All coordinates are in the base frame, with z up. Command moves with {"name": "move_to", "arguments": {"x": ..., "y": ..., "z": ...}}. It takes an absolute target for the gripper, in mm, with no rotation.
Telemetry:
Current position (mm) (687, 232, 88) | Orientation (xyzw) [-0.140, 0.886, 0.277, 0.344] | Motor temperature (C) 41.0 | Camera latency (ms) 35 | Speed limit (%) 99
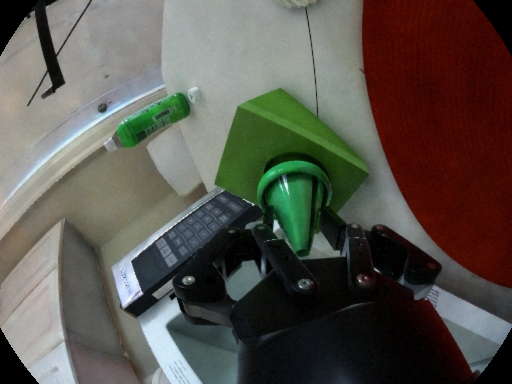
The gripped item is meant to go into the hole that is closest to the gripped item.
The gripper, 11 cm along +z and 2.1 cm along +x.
{"name": "move_to", "arguments": {"x": 708, "y": 232, "z": 198}}
